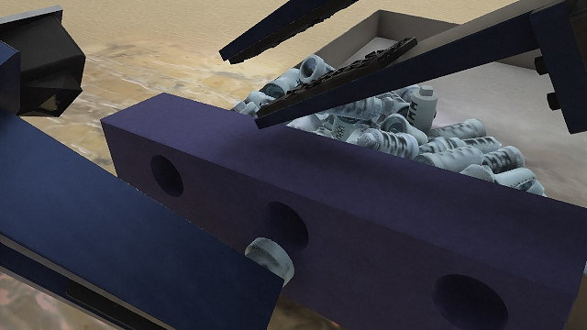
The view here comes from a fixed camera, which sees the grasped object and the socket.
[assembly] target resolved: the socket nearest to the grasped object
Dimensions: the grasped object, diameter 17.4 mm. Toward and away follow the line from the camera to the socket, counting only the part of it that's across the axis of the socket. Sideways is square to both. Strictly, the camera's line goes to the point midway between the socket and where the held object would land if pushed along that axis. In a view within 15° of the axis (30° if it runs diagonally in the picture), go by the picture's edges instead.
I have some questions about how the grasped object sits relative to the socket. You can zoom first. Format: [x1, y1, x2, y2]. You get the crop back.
[190, 150, 370, 330]
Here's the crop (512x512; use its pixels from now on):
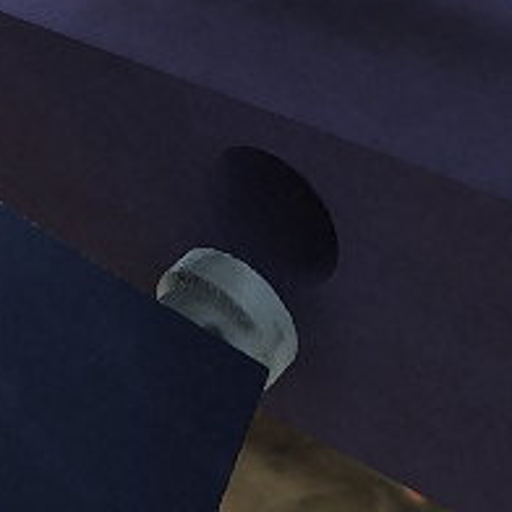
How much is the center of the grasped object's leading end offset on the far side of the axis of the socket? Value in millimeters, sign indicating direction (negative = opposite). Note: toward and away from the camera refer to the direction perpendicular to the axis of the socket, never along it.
+11.8
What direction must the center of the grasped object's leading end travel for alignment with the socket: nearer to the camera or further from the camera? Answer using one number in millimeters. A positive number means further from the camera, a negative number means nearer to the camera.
-11.8
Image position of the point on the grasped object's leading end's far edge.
(213, 328)
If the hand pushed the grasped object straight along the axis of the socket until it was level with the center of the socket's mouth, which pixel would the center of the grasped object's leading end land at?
(255, 291)
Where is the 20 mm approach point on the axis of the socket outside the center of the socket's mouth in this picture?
(150, 323)
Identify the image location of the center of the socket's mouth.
(269, 218)
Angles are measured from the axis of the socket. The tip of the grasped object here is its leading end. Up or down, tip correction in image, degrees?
Down 2.2°
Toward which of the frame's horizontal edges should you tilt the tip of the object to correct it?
Toward the bottom edge
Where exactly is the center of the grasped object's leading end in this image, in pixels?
(239, 306)
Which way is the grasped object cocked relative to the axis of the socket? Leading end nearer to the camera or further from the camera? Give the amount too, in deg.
Nearer, 4.3°
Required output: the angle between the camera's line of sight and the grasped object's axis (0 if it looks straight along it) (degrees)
61.6°
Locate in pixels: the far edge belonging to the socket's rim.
(235, 251)
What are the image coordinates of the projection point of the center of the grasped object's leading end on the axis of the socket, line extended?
(253, 232)
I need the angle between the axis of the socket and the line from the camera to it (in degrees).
53.7°
